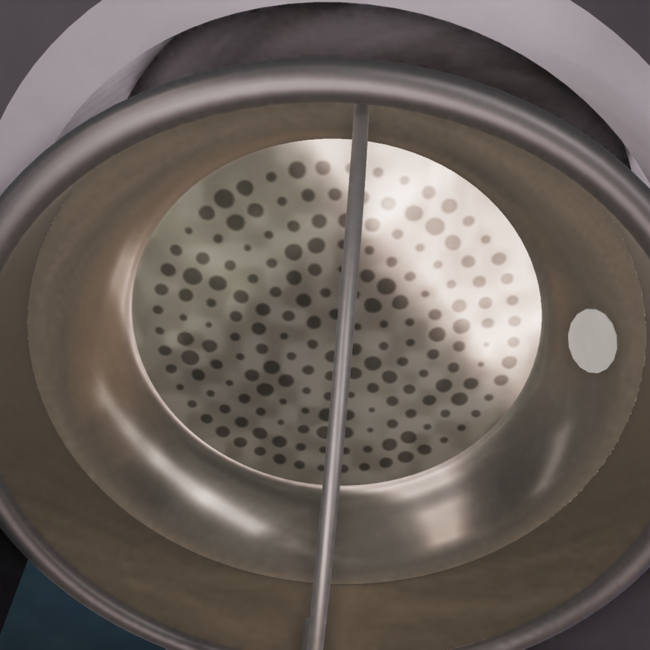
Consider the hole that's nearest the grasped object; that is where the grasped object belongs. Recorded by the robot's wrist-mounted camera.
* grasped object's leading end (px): (334, 332)
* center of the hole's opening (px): (333, 349)
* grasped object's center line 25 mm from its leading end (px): (319, 573)
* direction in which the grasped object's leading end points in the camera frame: [0.04, -0.54, 0.84]
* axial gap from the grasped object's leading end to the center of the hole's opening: 2.3 mm
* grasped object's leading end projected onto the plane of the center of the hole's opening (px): (338, 317)

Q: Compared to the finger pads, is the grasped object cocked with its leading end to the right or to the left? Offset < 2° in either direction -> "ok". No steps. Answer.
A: ok

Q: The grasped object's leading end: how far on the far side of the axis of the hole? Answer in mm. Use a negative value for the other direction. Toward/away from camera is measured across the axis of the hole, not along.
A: -3.3

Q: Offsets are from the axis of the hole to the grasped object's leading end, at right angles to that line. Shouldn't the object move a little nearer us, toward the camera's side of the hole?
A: No
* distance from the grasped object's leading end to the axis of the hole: 3.3 mm
